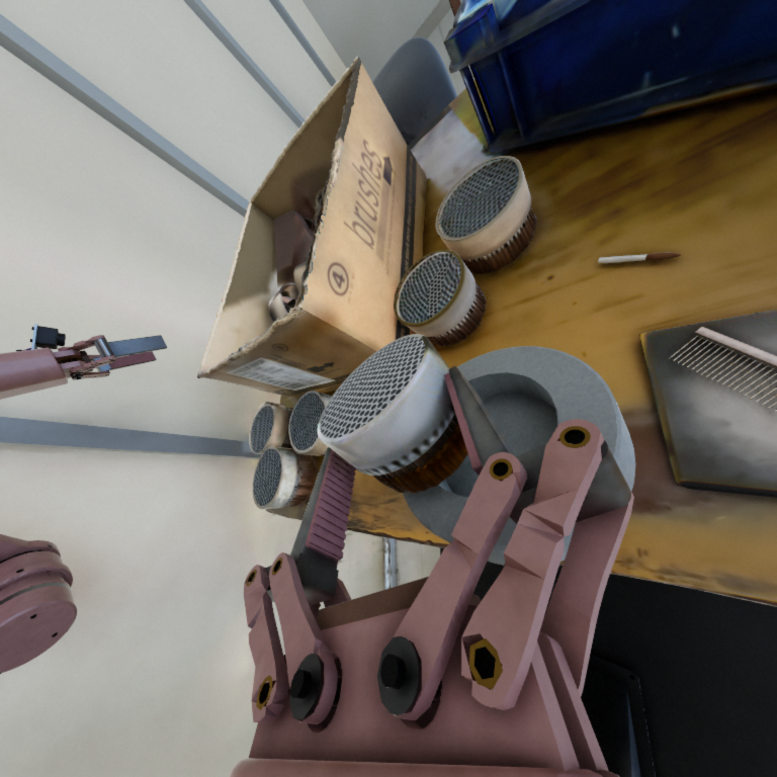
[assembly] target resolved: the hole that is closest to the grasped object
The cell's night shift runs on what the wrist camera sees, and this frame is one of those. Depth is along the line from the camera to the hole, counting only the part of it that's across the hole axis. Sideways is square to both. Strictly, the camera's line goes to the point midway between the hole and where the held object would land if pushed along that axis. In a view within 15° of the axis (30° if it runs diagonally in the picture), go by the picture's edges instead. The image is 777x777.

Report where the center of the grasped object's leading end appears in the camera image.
[424, 440]
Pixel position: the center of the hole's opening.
[478, 427]
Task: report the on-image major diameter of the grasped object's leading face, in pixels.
115 px
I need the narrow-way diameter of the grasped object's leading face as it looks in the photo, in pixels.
73 px
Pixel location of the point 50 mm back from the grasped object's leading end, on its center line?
[376, 390]
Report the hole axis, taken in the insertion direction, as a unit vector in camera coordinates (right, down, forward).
[0.66, 0.58, 0.48]
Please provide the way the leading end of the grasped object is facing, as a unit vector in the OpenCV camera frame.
[0.63, 0.67, 0.40]
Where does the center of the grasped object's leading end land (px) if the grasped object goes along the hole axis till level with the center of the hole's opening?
[429, 443]
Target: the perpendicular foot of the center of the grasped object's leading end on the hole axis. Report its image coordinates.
[474, 423]
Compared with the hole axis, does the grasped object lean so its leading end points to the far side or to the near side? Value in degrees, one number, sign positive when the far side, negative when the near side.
-5
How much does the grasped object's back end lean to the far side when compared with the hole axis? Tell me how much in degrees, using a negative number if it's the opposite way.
5
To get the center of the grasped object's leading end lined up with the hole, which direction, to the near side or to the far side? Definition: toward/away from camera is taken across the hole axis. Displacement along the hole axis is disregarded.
near side
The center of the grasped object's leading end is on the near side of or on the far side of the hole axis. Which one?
far side
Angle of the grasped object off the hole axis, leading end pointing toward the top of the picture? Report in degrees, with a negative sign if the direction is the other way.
-5
